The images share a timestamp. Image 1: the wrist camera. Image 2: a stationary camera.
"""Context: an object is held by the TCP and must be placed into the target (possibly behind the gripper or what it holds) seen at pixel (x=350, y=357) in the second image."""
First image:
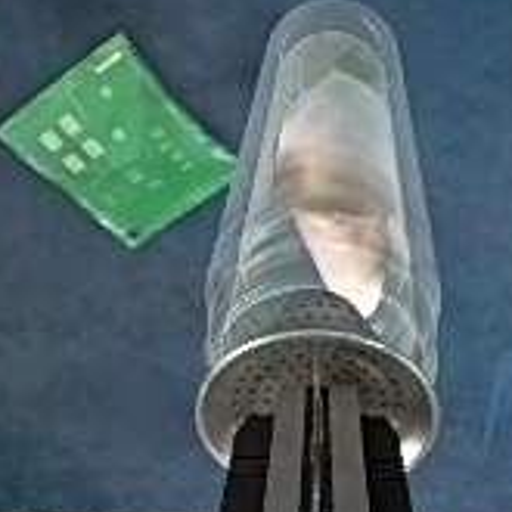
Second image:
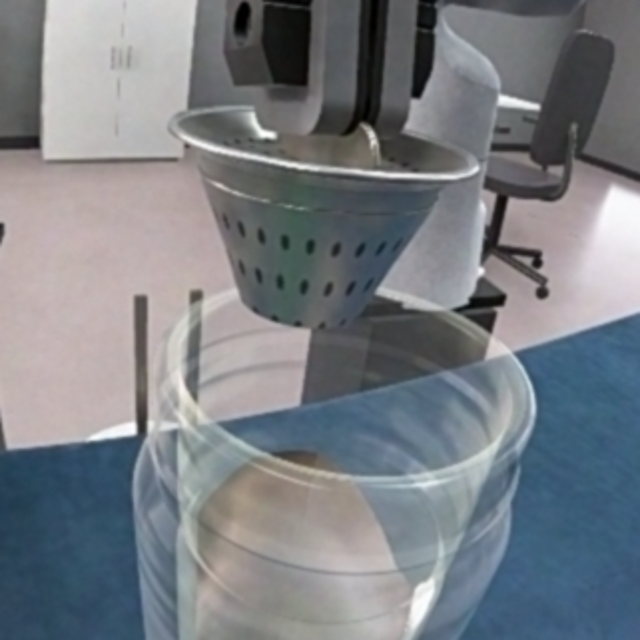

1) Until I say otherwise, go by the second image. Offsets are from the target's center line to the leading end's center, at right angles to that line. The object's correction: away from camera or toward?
Toward the camera.
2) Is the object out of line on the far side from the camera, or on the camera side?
On the far side from the camera, 13 mm.
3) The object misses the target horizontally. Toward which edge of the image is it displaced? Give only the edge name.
left
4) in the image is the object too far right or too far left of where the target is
too far left
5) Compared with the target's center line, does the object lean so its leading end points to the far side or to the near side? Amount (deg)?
1° to the near side
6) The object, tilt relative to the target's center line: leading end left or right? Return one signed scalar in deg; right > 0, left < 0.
-1
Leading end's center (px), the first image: (318, 325)
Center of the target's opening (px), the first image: (319, 370)
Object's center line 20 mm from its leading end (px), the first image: (317, 394)
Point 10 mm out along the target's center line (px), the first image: (318, 403)
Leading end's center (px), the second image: (301, 298)
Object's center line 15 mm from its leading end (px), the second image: (313, 211)
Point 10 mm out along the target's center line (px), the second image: (361, 295)
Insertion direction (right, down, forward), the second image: [-0.12, 0.95, 0.30]
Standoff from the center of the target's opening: 2 mm
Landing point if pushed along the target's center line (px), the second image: (299, 308)
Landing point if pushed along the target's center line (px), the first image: (318, 320)
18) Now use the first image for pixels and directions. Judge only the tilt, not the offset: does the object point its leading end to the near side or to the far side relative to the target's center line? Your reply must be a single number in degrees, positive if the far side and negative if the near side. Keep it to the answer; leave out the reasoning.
0
